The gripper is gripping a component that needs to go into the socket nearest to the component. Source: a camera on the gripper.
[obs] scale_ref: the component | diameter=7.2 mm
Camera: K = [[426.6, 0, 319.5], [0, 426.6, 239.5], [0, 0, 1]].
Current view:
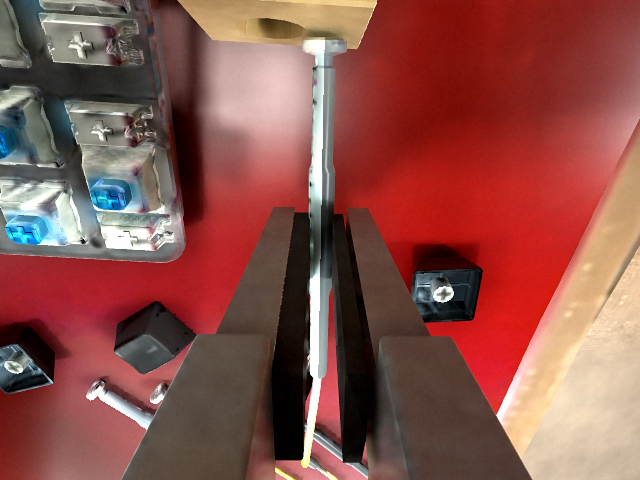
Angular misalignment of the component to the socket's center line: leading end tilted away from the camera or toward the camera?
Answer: toward
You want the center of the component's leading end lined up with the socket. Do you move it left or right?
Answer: left
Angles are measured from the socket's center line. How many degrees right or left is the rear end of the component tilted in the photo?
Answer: 2.1° right.
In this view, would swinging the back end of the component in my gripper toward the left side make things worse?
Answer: No
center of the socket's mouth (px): [271, 29]
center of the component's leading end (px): [324, 37]
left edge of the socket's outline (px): [234, 26]
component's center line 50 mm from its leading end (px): [315, 308]
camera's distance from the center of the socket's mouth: 7.5 cm
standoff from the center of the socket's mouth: 0.7 mm
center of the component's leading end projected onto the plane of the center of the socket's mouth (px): [324, 32]
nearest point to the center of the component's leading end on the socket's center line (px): [270, 33]
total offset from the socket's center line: 8.4 mm
